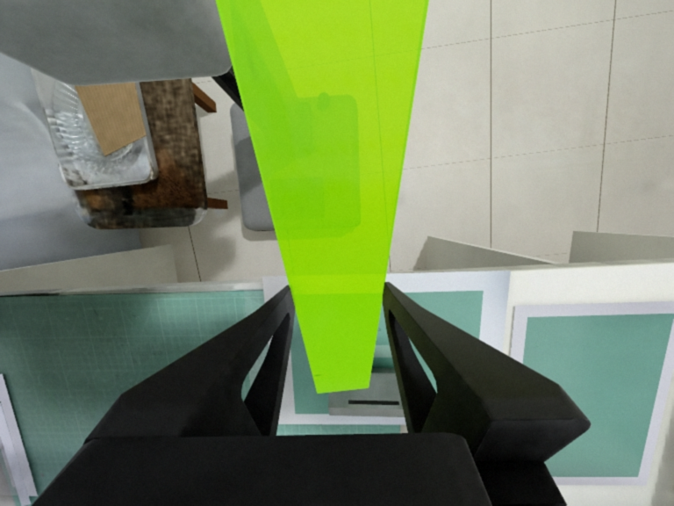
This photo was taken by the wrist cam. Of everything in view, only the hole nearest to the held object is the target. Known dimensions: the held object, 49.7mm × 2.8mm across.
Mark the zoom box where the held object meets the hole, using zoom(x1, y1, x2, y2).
zoom(270, 280, 440, 450)
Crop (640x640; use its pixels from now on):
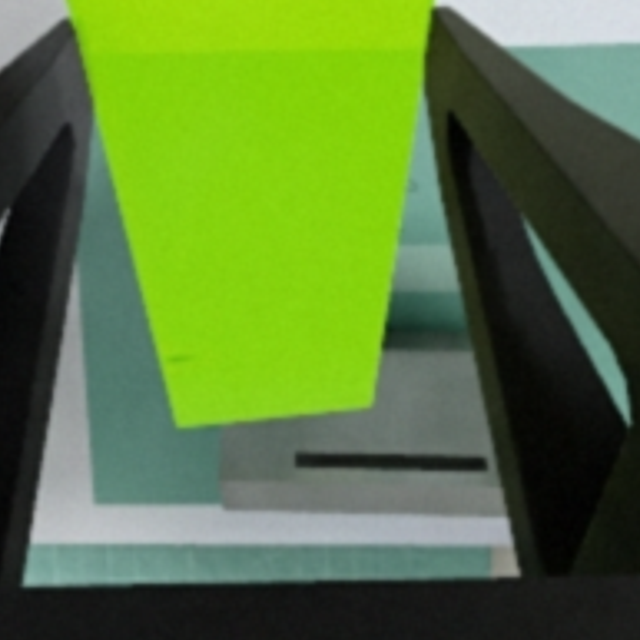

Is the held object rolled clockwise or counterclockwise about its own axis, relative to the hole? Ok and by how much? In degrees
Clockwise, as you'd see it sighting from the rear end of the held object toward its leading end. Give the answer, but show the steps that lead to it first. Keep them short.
Across its leading end, its midline runs from (178, 422) to (369, 401)
Matched to the hole, that would run from (178, 410) to (370, 413)
So it's rolled about 6° counterclockwise
Answer: Counterclockwise, 6°

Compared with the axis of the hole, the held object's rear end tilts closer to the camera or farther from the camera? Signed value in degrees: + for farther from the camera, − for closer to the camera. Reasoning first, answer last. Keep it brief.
Leading end at (274, 411)
50 mm back along its center line: (270, 325)
If it were straight, that would be at (270, 329)
The difference has a component of 3.8 px farther from the camera
At about 4.88 px/mm, that's 3.8 / 4.88 = 0.8 mm
Its rear end leans asin(0.8 / 50) = 1° that way, so its leading end points closer to the camera
Answer: 1

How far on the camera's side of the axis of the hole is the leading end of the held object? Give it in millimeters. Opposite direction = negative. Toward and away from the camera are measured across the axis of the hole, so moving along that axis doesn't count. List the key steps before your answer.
Leading end at (274, 411), hole at (390, 462)
Gap along the axis ≈ 19.9 mm
Pushed straight in, it lands at (275, 438)
Its miss has a component of 1.6 px farther from the camera
Scale that way ≈ 4.32 px/mm
Offset = 1.6 / 4.32 = 0.4 mm
Answer: -0.4
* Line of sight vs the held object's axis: 18°
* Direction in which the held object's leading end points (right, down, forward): [0.03, 0.77, 0.63]
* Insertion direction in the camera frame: [0.04, 0.76, 0.64]
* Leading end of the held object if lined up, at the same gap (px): (396, 436)
